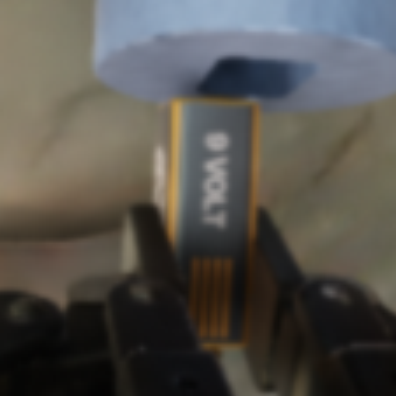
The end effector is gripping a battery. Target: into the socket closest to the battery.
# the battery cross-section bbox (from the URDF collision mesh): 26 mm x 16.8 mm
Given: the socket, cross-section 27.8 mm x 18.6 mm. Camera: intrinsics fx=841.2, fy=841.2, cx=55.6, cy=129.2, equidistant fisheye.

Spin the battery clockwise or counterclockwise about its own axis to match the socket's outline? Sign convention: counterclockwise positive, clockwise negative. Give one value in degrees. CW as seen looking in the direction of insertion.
0
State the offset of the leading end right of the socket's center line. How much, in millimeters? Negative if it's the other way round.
-9.4
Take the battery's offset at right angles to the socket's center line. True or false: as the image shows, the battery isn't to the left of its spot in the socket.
False
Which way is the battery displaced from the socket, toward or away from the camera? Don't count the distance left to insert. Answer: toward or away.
away
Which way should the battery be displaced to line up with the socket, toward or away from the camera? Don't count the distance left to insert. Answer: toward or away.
toward
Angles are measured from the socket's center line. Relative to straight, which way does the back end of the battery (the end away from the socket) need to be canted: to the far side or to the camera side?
Camera side
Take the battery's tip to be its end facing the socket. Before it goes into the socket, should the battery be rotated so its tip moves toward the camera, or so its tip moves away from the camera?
It should be rotated so its tip moves away from the camera.
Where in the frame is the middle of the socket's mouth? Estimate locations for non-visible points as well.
(255, 79)
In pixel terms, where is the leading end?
(205, 104)
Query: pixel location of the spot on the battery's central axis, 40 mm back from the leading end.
(197, 309)
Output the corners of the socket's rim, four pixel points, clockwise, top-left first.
(220, 55), (326, 63), (283, 98), (193, 92)
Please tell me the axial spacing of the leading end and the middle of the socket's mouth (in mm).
2.9 mm
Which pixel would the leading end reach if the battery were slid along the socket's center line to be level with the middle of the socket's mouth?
(205, 90)
